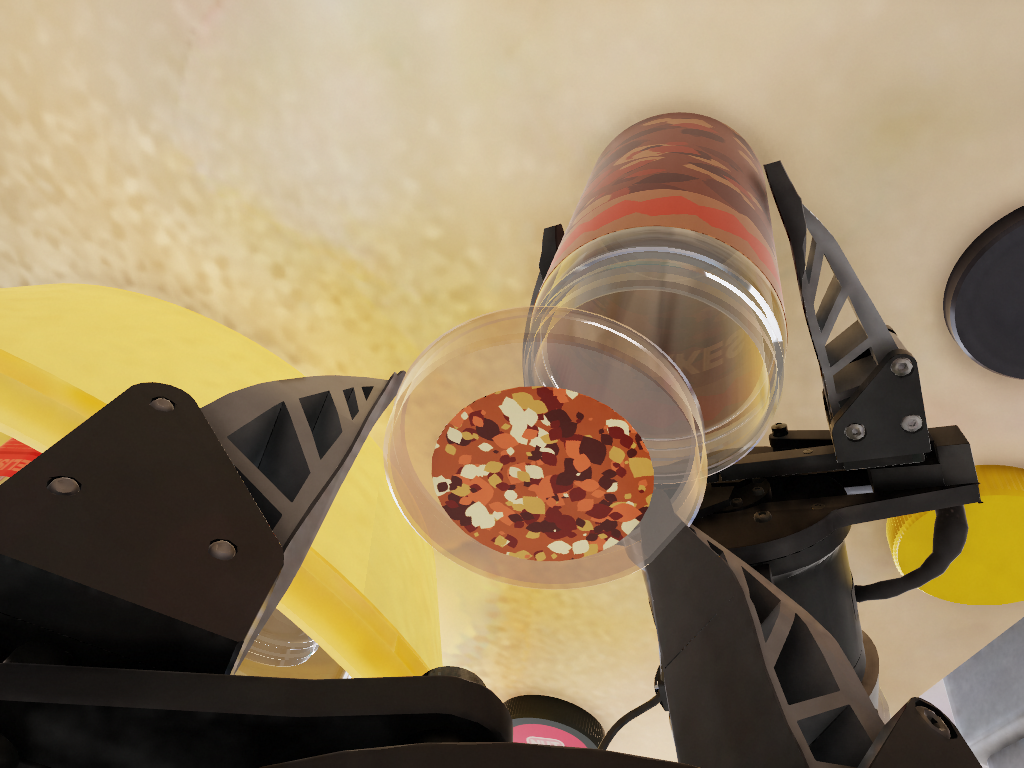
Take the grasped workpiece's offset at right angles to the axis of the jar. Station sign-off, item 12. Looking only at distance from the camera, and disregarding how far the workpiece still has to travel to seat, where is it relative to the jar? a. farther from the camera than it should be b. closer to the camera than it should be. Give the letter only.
a

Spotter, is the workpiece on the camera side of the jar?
No

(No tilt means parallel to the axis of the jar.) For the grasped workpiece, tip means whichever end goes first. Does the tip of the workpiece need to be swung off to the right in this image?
Yes.

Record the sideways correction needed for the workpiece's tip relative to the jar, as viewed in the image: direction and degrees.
Right, 7°

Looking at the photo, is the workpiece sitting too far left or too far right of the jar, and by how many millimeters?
Too far left, 19 mm

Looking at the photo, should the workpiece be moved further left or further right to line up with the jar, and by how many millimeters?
Further right, 19 mm

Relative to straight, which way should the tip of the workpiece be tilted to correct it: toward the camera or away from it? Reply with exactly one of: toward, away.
toward

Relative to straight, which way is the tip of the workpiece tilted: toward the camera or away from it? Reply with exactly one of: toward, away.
away

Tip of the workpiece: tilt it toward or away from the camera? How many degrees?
Toward, 5°
